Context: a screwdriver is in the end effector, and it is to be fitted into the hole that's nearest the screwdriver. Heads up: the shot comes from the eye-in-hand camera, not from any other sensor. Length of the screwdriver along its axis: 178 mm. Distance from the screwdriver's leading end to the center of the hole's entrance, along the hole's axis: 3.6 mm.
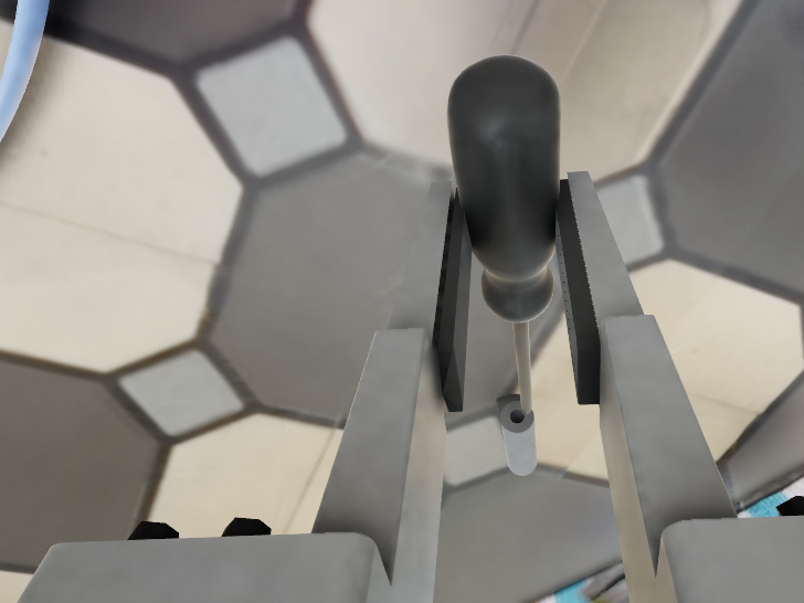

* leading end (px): [527, 412]
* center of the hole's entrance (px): [517, 416]
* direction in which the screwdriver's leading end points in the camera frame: [0.08, 0.53, 0.85]
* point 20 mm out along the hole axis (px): [514, 393]
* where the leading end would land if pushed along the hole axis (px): [527, 416]
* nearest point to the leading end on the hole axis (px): [516, 412]

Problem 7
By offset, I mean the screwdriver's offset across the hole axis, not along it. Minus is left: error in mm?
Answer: 4.2 mm

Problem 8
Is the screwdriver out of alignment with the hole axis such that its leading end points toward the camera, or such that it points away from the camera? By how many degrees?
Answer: 9.2° away

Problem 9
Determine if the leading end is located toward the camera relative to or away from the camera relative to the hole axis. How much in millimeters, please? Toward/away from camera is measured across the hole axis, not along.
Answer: 0.3 mm toward
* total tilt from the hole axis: 9.2°
